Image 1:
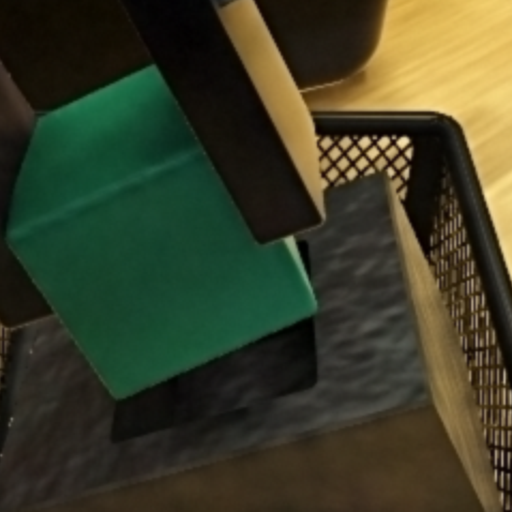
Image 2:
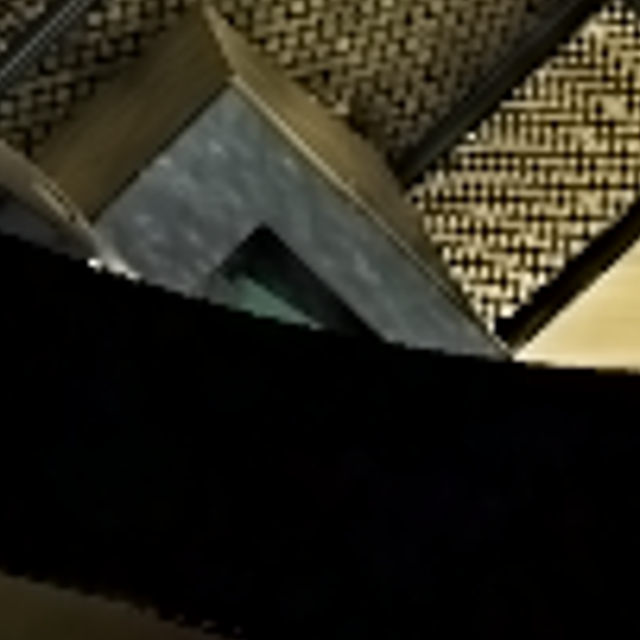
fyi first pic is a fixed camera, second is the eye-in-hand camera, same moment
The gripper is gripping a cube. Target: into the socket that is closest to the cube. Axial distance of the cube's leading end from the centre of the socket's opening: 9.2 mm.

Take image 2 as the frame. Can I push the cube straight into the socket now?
No. Turn the cube 10° clockwise, as seen from its back end. Move the cube 4 mm toward the top of the picture. Then guide it straight in.
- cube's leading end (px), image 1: [205, 291]
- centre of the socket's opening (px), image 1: [215, 334]
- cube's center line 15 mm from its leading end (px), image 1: [151, 200]
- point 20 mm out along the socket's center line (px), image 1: [147, 220]
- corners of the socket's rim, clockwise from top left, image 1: [134, 294], [308, 238], [318, 386], [108, 445]
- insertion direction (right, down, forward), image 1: [0.42, 0.80, 0.43]
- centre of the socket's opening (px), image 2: [263, 358]
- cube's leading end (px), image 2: [265, 401]
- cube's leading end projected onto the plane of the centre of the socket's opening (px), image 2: [265, 385]
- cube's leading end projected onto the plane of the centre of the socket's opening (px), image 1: [235, 342]
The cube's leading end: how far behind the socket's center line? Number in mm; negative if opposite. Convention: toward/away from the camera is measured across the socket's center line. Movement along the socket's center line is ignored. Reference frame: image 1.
-4
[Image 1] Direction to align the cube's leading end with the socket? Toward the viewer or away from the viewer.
away
